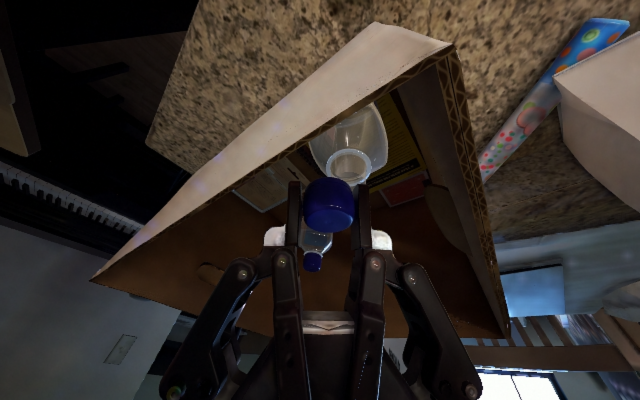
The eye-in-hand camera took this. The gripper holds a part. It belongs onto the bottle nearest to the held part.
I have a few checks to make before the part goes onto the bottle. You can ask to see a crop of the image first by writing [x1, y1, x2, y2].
[290, 150, 420, 280]
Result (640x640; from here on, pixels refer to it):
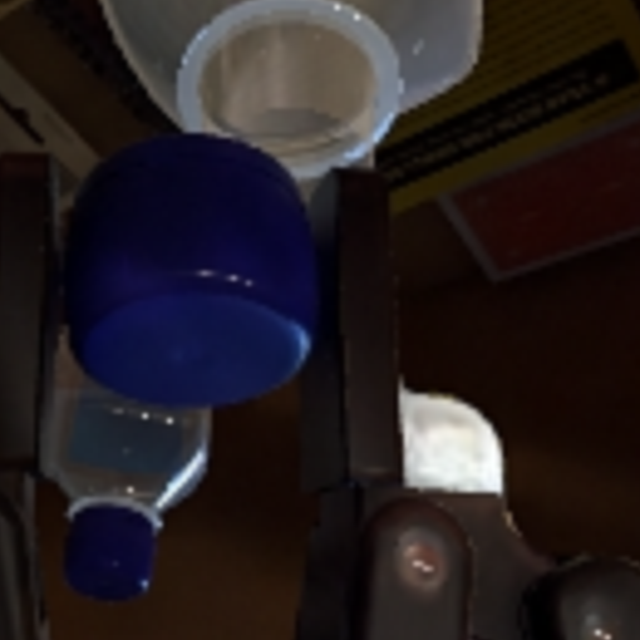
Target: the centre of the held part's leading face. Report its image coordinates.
(187, 211)
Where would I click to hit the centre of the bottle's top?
(287, 176)
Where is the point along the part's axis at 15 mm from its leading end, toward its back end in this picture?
(190, 305)
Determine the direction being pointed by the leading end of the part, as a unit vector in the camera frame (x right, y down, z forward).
[0.00, -0.78, 0.62]
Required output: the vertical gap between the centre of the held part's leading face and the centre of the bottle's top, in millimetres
7.5
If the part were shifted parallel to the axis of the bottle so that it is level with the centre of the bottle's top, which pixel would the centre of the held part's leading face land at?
(191, 173)
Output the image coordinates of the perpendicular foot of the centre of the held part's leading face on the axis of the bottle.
(287, 214)
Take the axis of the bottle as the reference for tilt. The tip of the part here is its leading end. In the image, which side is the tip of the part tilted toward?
Left
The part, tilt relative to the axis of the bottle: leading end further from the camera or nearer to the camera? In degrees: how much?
6 degrees nearer
